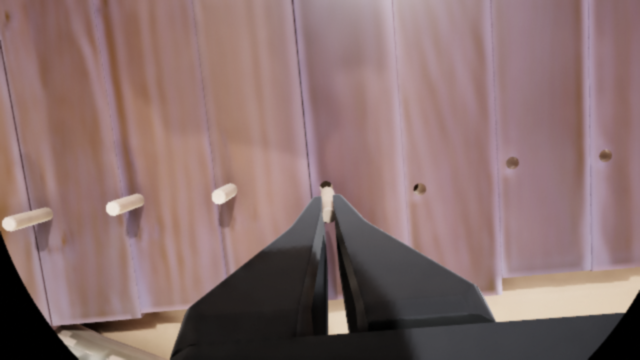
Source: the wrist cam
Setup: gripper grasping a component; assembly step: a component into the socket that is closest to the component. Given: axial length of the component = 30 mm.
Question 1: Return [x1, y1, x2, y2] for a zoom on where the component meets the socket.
[280, 150, 380, 250]
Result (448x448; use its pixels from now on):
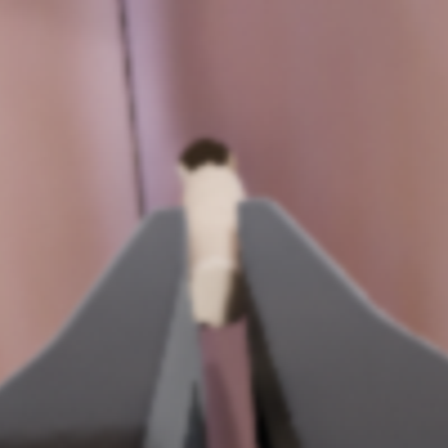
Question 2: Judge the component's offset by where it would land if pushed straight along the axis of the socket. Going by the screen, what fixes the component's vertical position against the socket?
Bring it higher
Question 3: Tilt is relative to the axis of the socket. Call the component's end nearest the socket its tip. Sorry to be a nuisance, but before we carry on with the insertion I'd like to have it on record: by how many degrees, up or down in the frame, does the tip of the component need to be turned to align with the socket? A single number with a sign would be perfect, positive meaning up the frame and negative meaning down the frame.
-7°
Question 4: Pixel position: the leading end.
(212, 191)
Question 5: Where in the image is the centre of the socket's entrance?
(206, 167)
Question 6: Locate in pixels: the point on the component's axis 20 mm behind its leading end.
(215, 255)
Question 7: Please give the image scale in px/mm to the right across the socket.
10.5
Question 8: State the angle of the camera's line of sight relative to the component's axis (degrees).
15
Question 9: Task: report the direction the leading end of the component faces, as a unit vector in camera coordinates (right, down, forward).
[0.01, -0.23, 0.97]
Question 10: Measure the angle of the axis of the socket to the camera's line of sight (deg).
8
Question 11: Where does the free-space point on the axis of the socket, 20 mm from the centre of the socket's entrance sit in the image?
(211, 198)
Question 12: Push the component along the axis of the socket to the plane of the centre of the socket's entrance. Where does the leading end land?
(211, 185)
